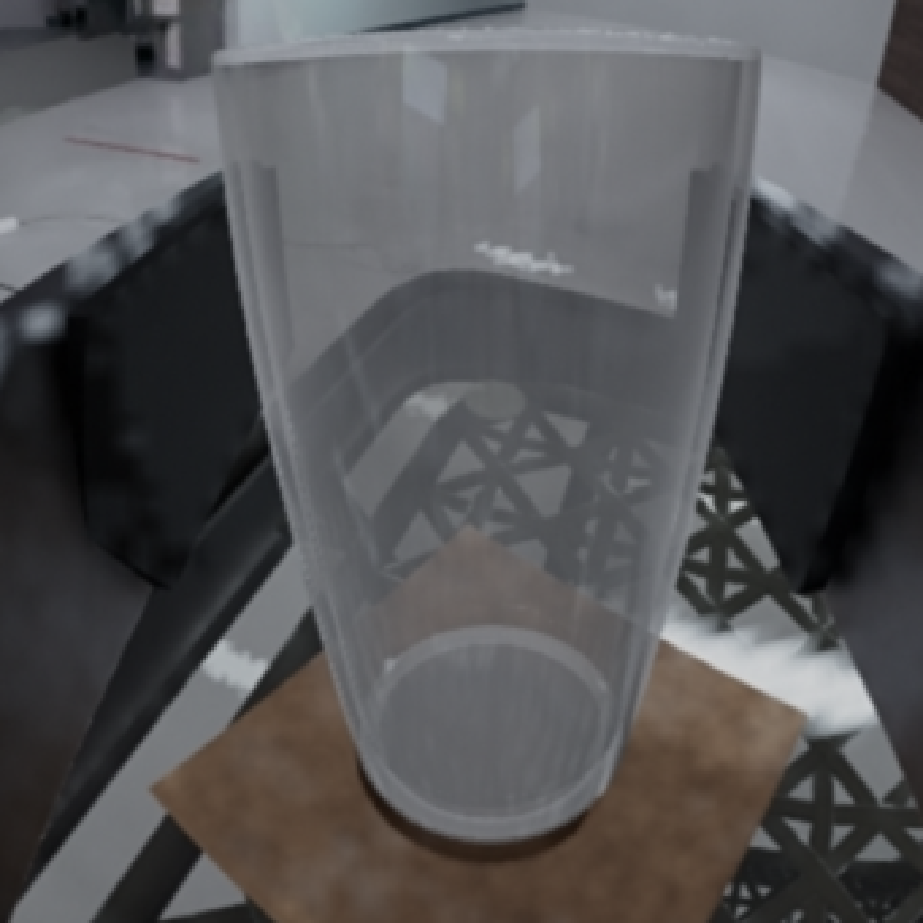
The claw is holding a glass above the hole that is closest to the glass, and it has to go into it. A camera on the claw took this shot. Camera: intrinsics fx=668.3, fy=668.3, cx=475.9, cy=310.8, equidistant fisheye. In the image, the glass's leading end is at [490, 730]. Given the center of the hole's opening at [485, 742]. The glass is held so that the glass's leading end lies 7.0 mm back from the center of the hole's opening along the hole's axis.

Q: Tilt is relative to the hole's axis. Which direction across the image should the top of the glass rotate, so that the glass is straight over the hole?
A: Right
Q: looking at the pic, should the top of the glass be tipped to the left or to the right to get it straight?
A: right
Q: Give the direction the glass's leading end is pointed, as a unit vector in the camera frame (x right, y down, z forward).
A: [0.02, 0.92, 0.38]
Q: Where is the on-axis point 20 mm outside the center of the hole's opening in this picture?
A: [497, 703]
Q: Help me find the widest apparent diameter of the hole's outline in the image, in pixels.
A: 261
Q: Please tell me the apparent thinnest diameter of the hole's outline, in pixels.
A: 224
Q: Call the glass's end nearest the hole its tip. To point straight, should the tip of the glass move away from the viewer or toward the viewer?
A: away
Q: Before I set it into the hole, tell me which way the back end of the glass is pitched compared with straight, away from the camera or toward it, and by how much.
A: Away from the camera by 6.7°
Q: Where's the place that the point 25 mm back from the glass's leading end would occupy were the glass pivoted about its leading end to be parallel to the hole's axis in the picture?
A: [507, 675]
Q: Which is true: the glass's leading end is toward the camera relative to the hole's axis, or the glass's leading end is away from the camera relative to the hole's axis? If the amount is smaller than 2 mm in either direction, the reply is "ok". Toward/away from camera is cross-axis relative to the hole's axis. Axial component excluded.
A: ok
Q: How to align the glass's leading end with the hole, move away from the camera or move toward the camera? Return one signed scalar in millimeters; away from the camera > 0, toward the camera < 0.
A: +0.1
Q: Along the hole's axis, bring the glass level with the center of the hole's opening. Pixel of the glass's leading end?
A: [487, 742]
